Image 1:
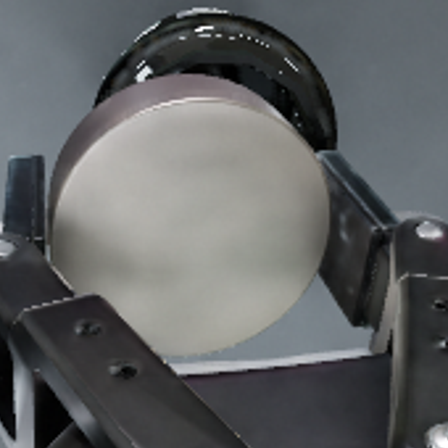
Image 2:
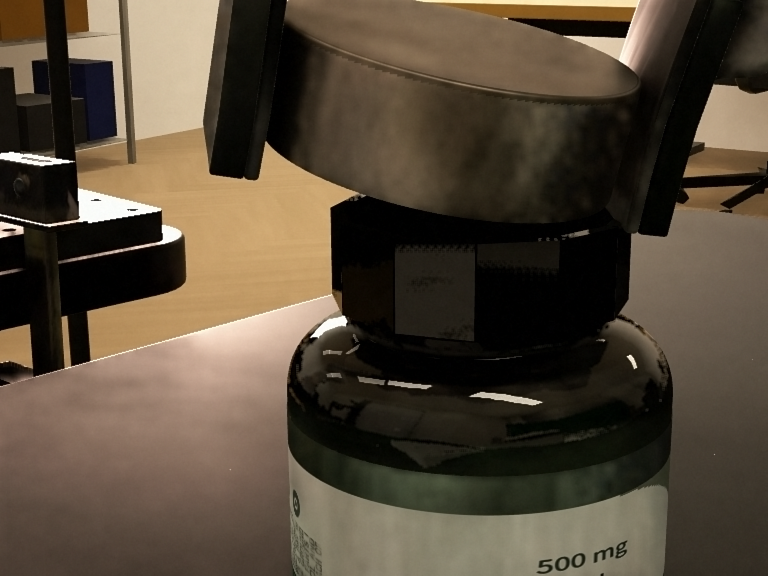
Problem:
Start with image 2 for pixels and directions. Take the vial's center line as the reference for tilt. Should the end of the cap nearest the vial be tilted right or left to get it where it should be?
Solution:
right
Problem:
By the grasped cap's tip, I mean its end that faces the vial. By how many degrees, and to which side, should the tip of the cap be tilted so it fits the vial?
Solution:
12° to the right
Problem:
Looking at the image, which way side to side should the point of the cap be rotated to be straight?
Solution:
Right
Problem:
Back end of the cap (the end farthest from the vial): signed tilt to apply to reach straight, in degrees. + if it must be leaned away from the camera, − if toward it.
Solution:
7°
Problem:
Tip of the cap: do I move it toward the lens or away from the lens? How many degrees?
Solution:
Toward the lens, 7°
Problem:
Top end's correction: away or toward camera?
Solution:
away
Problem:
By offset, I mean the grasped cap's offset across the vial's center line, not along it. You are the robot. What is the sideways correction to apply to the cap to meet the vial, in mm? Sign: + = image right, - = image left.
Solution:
+7 mm
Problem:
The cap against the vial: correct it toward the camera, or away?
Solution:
away
